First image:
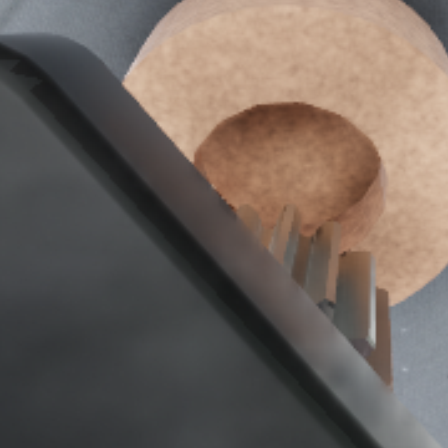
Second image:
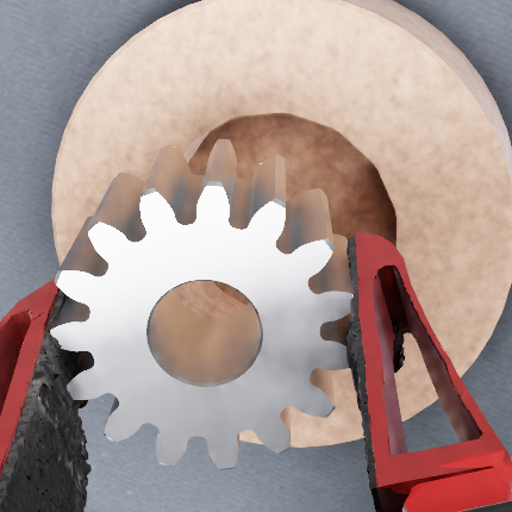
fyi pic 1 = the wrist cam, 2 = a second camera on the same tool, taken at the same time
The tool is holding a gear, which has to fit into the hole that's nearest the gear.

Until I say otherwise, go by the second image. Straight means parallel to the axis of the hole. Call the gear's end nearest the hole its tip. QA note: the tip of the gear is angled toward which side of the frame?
Left

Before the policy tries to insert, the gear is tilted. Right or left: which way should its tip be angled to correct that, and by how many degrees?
Right, 11 degrees

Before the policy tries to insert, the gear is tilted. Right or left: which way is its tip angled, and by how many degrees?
Left, 11 degrees

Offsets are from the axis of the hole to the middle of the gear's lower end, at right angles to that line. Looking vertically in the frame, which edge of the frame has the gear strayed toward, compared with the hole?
The top edge

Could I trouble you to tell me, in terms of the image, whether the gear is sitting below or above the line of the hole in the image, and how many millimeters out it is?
Above, 2.8 mm

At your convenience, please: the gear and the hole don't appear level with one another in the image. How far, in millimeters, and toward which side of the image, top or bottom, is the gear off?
Toward the top, 2.8 mm

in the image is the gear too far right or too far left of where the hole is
too far left

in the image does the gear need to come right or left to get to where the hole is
right
